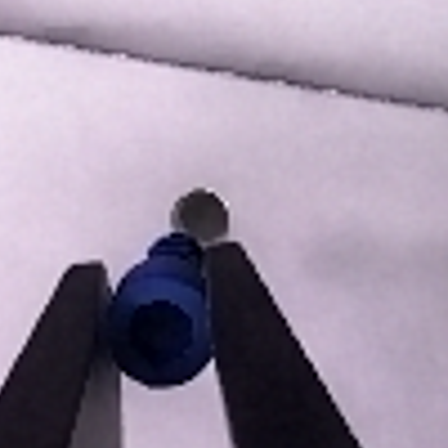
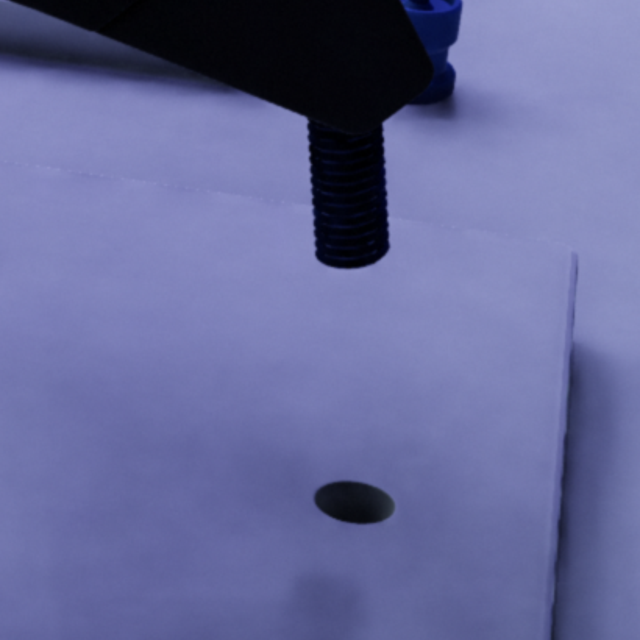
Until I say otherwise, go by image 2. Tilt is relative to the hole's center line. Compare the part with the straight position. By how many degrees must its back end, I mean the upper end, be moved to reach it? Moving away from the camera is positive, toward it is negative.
+3°

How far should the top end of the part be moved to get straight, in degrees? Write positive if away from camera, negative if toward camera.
+3°

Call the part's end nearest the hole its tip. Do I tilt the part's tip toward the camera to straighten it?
Yes.

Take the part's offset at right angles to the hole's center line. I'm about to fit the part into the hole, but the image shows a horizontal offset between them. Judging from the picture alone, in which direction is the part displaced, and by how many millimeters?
Left, 4.1 mm.

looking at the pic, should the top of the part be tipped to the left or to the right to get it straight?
right
